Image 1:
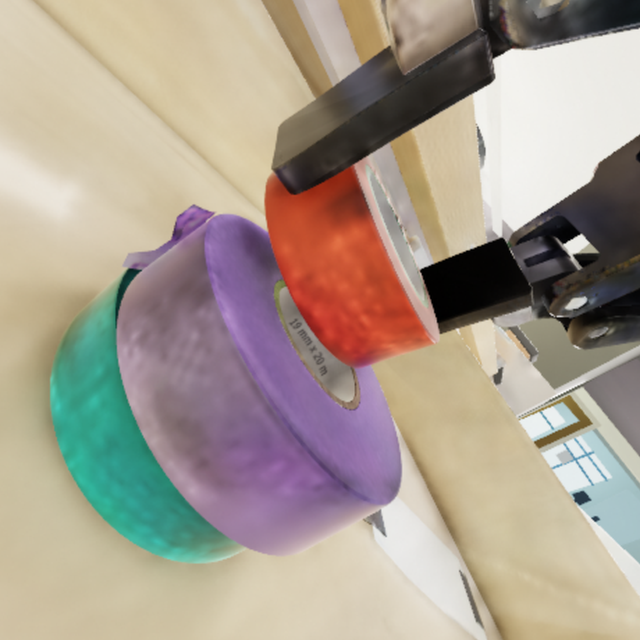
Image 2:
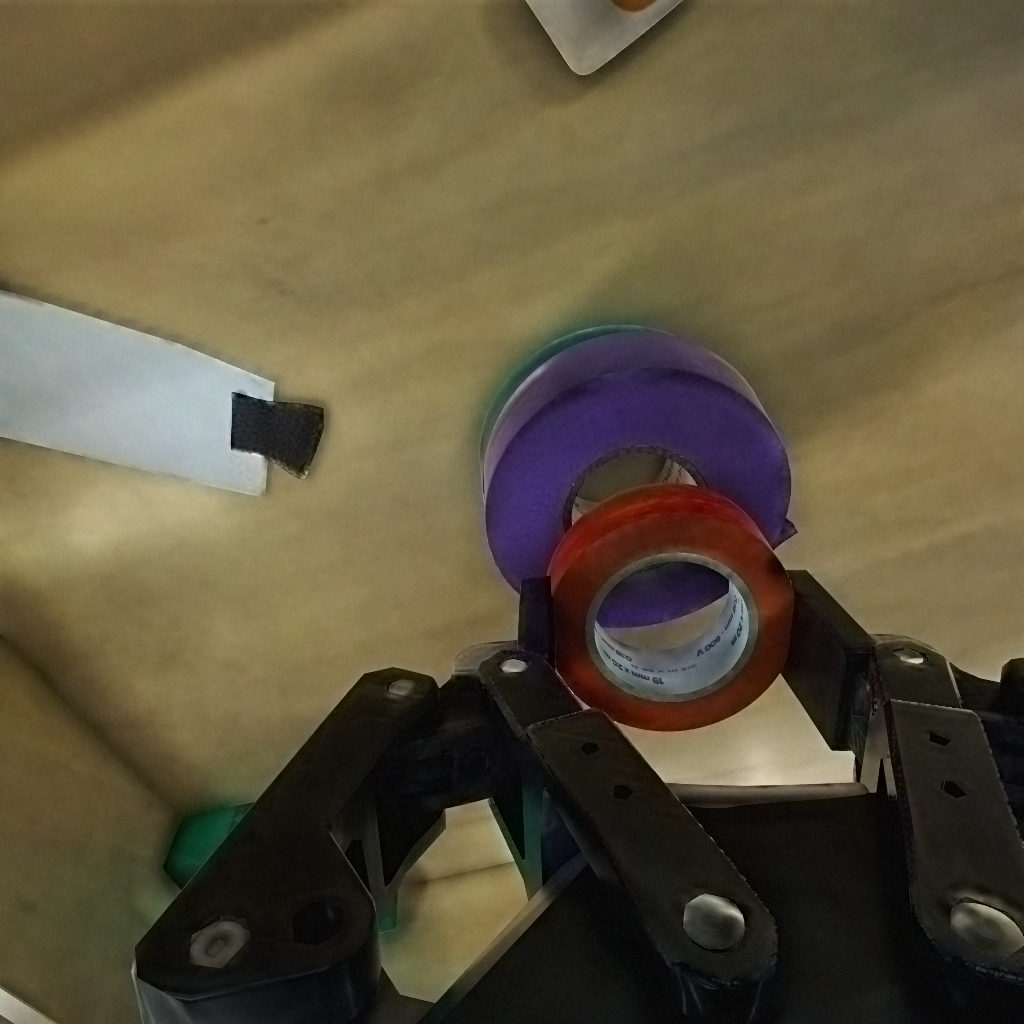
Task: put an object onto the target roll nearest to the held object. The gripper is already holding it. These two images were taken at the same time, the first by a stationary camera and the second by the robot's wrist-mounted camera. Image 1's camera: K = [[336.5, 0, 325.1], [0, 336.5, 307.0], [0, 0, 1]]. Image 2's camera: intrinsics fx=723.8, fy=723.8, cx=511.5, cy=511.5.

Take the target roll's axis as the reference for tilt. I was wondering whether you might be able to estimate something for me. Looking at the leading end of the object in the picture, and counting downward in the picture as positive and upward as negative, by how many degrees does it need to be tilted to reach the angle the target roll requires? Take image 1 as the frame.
+10.2°

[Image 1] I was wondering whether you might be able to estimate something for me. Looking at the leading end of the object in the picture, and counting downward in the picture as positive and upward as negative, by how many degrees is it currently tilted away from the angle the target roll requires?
-10.2°

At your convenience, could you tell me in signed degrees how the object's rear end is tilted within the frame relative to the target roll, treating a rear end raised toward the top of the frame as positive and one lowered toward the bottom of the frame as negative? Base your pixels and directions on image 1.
-10.2°

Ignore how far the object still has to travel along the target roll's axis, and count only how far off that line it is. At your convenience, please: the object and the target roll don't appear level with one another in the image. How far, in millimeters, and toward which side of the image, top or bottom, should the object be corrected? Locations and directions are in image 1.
Toward the bottom, 13.4 mm

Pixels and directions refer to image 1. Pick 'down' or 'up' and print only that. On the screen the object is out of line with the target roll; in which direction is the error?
up

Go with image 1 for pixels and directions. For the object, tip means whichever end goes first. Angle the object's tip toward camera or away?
toward

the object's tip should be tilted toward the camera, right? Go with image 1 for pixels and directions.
yes

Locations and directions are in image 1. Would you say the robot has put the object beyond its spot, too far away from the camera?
Yes

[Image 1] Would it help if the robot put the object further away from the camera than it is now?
No
